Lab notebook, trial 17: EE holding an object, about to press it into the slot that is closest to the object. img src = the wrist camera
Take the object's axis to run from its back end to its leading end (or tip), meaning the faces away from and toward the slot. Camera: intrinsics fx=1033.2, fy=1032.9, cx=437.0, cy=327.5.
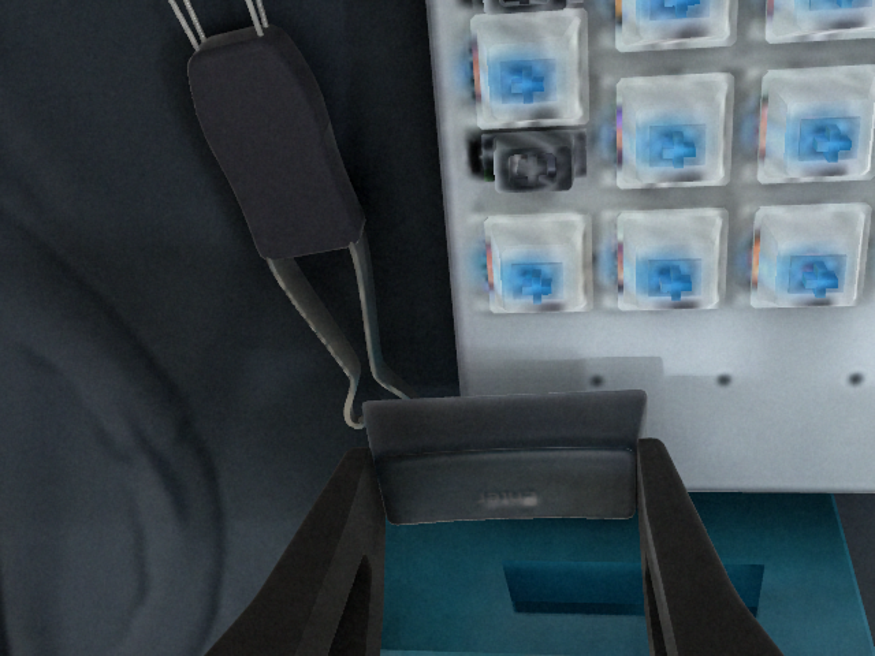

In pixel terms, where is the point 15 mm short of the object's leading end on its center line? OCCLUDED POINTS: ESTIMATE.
[502, 432]
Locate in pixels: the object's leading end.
[510, 506]
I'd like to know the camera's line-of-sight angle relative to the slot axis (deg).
39°
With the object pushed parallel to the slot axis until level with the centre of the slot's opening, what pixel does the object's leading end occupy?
[518, 599]
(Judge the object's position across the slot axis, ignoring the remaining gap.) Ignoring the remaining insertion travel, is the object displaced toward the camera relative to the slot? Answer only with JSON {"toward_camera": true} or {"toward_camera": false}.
{"toward_camera": true}
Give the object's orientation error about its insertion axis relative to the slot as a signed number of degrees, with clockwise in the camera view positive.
-2°
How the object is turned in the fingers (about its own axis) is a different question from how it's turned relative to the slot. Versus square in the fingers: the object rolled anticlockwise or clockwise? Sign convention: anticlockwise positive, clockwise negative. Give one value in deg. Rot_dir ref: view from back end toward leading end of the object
1
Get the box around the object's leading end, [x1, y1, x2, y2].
[379, 483, 646, 529]
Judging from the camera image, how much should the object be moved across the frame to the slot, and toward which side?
18 mm toward the right
